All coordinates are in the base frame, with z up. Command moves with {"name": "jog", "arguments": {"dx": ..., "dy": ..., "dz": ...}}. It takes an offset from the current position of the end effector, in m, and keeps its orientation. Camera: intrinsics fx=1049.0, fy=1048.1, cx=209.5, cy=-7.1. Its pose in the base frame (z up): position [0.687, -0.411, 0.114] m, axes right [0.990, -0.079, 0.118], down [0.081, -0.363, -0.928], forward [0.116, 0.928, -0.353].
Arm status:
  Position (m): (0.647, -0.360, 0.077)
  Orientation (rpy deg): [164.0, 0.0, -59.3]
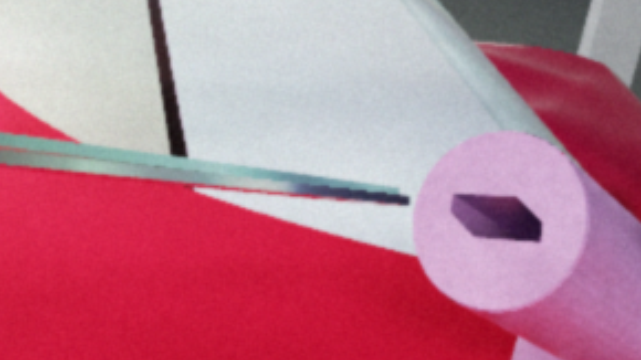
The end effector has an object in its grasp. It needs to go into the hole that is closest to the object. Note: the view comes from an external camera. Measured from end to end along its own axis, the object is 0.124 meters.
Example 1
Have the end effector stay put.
{"name": "jog", "arguments": {"dx": 0.000, "dy": 0.000, "dz": 0.000}}
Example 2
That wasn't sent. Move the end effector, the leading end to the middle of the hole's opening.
{"name": "jog", "arguments": {"dx": 0.019, "dy": 0.012, "dz": -0.010}}
